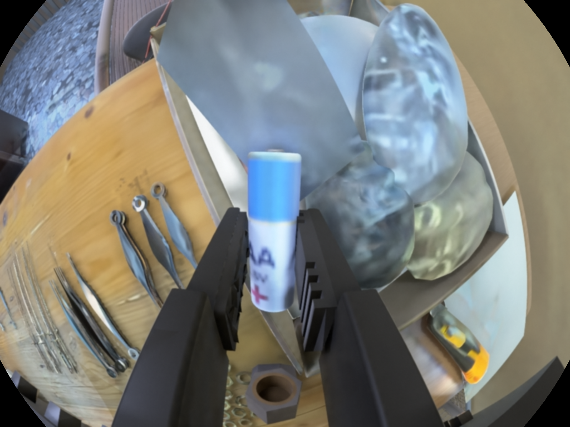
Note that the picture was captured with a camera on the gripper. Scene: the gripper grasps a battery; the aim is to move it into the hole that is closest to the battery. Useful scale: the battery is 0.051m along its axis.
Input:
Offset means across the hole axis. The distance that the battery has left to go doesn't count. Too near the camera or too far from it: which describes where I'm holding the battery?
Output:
Too far from it.

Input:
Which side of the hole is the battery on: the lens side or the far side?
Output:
the far side

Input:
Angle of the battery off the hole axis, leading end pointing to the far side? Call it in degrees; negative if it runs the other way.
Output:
+3

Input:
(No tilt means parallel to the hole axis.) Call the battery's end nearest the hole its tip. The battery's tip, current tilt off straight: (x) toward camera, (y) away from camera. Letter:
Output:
y
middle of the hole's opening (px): (274, 388)
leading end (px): (272, 301)
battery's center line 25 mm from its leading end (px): (273, 236)
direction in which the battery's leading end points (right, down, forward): [-0.03, 0.96, 0.28]
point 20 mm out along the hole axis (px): (274, 366)
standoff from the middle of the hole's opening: 56 mm
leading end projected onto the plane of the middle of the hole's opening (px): (273, 384)
